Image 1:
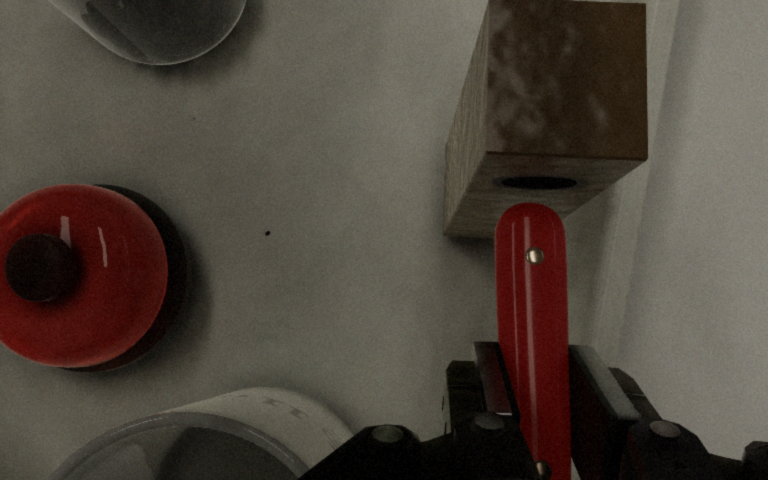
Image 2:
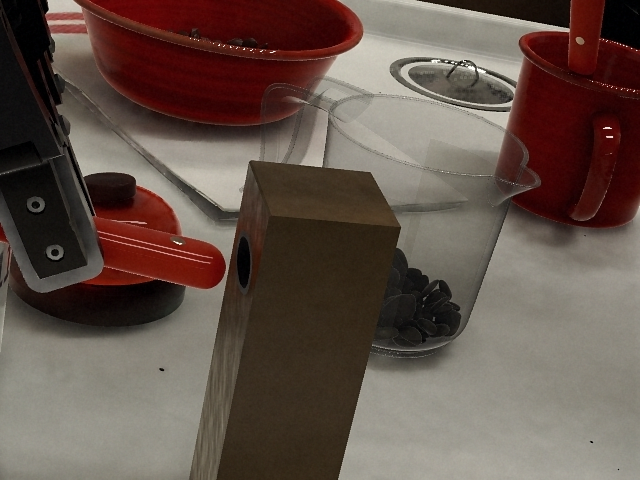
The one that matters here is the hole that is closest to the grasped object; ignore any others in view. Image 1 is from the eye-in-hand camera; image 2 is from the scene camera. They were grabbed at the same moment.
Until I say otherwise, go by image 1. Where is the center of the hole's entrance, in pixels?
(538, 183)

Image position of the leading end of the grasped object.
(528, 203)

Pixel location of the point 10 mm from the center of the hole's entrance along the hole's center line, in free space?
(538, 221)

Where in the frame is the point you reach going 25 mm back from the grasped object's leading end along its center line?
(531, 298)

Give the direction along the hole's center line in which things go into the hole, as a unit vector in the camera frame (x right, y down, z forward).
[0.05, -0.99, 0.15]

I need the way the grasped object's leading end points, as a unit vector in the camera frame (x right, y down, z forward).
[0.04, -0.95, 0.31]

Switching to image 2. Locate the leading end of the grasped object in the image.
(224, 270)

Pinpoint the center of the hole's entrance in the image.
(243, 262)

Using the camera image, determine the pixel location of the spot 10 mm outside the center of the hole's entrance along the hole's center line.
(208, 259)

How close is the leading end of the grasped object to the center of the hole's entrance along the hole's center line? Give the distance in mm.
4.6 mm

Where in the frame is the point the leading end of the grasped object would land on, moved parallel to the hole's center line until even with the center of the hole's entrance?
(240, 271)

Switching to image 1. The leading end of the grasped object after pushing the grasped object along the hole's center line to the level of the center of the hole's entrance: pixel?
(529, 186)

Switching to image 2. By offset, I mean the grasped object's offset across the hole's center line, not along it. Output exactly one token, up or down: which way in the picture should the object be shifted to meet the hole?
up

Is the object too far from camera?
Yes

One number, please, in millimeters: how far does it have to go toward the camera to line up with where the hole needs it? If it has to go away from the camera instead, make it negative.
+3.3 mm

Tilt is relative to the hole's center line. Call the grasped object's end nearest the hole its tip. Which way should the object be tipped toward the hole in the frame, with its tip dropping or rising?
rising

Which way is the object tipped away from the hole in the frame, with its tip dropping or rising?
dropping

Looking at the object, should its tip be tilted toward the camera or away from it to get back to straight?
toward

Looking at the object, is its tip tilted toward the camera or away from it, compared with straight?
away
